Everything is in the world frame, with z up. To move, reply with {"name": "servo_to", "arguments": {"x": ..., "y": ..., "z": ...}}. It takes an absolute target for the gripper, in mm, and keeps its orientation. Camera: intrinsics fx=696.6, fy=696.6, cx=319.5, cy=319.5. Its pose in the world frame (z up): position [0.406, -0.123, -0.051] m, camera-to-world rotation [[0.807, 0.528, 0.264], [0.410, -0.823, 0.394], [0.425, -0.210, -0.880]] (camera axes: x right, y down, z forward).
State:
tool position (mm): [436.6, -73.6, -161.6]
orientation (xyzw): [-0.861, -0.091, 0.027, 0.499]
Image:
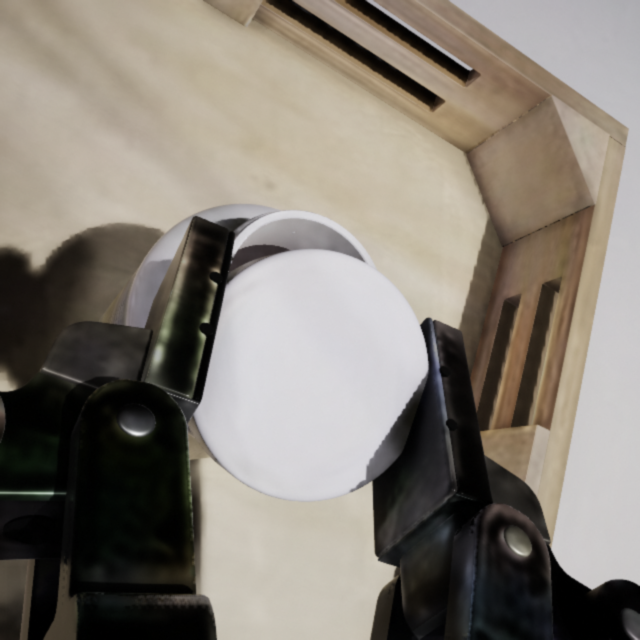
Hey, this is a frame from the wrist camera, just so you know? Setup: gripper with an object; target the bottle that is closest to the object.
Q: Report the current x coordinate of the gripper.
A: 436.6
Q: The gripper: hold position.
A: {"name": "servo_to", "arguments": {"x": 436.6, "y": -73.6, "z": -161.6}}
